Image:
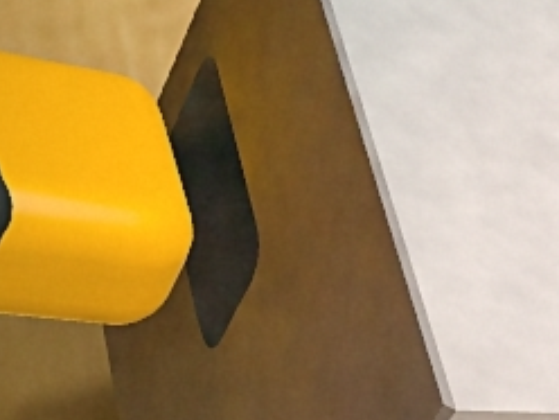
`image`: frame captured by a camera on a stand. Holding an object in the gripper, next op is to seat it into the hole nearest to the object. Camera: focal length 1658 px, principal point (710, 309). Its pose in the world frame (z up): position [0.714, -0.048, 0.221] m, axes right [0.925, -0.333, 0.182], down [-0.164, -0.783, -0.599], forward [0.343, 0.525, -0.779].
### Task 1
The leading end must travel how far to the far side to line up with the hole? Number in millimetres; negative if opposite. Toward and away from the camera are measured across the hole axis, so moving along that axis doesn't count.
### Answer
0.3
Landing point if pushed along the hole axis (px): (209, 208)
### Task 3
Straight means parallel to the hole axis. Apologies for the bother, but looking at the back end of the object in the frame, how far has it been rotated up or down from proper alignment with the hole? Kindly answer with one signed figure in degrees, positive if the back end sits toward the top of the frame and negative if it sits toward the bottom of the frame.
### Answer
+2.9°
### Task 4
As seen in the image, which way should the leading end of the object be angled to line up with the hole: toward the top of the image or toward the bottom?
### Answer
top
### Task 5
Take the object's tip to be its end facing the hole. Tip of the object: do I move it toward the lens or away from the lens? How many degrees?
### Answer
Toward the lens, 1.8°
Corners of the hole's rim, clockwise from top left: (210, 41), (264, 256), (207, 366), (161, 154)
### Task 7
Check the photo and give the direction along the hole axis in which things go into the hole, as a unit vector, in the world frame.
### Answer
[0.94, 0.00, -0.35]
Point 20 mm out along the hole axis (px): (31, 184)
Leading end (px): (165, 204)
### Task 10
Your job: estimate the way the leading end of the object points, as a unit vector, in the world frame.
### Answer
[0.91, -0.02, -0.41]
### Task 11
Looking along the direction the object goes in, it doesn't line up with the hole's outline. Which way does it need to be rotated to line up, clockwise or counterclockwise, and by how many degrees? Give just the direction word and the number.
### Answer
clockwise 6.9
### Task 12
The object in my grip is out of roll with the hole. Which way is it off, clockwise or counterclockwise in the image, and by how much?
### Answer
Counterclockwise, by 6.9°.
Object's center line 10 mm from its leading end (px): (77, 191)
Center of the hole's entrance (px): (209, 201)
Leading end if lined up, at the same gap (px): (164, 197)
